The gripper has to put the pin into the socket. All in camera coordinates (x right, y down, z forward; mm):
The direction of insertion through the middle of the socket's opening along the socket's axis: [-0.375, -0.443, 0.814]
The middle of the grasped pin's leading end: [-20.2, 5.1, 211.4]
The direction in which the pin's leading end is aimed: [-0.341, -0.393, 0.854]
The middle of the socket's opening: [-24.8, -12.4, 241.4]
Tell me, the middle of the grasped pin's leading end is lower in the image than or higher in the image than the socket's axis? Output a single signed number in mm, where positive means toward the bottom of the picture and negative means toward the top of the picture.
1.1
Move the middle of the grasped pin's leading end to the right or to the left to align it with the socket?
Right
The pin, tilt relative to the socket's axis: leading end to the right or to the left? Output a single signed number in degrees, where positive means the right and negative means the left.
2
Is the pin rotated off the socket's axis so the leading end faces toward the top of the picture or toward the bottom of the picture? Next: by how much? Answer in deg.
Down, 4 degrees
